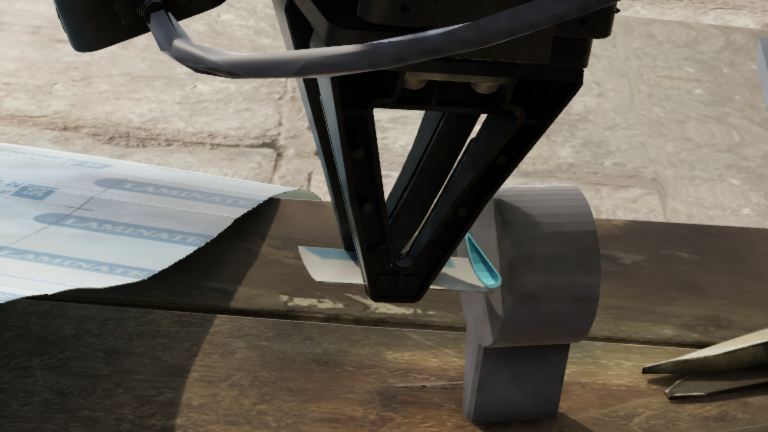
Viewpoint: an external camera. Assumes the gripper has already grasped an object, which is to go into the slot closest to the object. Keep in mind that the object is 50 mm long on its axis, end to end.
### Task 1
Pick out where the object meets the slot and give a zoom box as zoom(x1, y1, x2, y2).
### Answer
zoom(300, 102, 630, 432)
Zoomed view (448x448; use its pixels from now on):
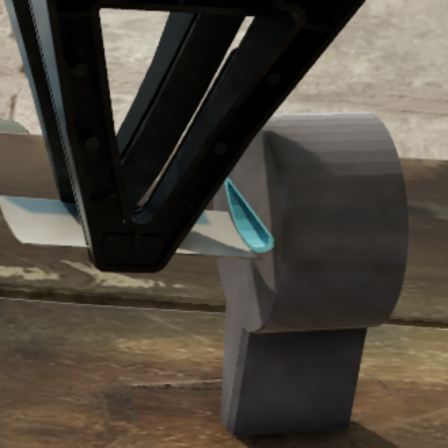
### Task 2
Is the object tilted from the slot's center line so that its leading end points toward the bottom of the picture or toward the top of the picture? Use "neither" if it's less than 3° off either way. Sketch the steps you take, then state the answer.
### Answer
Leading end at (243, 238)
50 mm back along its center line: (9, 223)
If it were straight, that would be at (6, 248)
The difference has a component of 25.1 px toward the top of the picture
At about 5.02 px/mm, that's 25.1 / 5.02 = 5.0 mm
Its tail end leans asin(5.0 / 50) = 6° that way, so its leading end points toward the bottom of the picture
Answer: down
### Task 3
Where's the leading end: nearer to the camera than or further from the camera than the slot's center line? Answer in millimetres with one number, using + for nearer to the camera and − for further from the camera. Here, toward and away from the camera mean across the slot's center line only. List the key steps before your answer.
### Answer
Leading end at (243, 238), slot at (246, 224)
Gap along the axis ≈ 3.2 mm
Pushed straight in, it lands at (258, 238)
Its miss has a component of 11.3 px nearer to the camera
Scale that way ≈ 1.57 px/mm
Offset = 11.3 / 1.57 = 7.2 mm
Answer: 7.2
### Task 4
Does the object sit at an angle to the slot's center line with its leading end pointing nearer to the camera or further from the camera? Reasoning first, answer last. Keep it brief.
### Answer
If it were straight, the object would be seen about 71° from end-on
It's seen about 69° from end-on
Its tail end leans 71 - 69 = 2° nearer to the camera, so its leading end points further from the camera
Answer: further
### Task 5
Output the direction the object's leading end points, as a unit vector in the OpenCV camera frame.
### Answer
[0.94, 0.07, 0.32]
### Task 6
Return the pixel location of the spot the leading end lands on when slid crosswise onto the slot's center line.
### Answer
(231, 224)
